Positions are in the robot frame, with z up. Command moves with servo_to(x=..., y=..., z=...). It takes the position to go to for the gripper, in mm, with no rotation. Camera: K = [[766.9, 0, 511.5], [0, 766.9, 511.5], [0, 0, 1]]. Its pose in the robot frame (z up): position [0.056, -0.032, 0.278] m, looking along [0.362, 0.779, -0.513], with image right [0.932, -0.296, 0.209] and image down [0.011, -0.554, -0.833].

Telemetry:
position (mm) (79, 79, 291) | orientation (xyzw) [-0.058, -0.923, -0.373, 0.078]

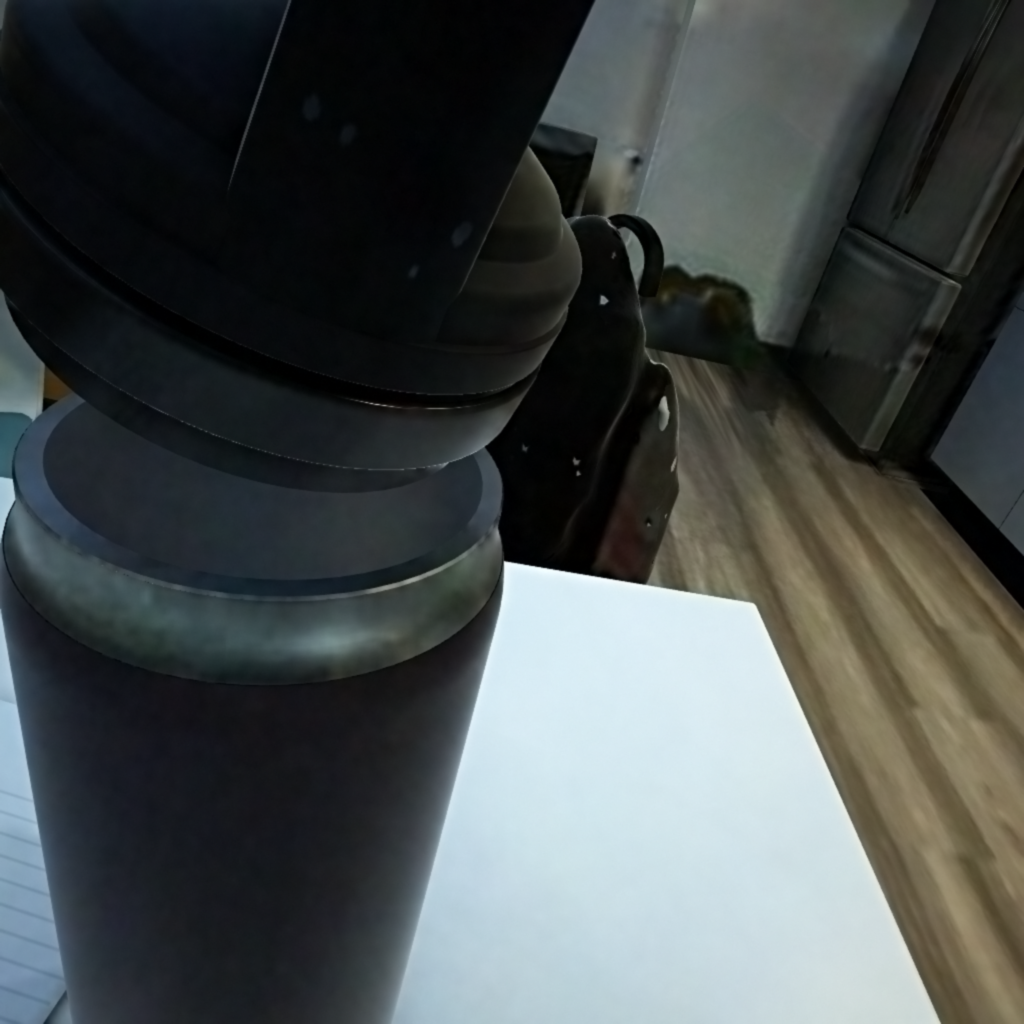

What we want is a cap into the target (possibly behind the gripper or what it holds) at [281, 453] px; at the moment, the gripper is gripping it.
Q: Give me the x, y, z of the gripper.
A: (79, 79, 291)
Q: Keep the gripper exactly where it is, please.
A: servo_to(x=79, y=79, z=291)
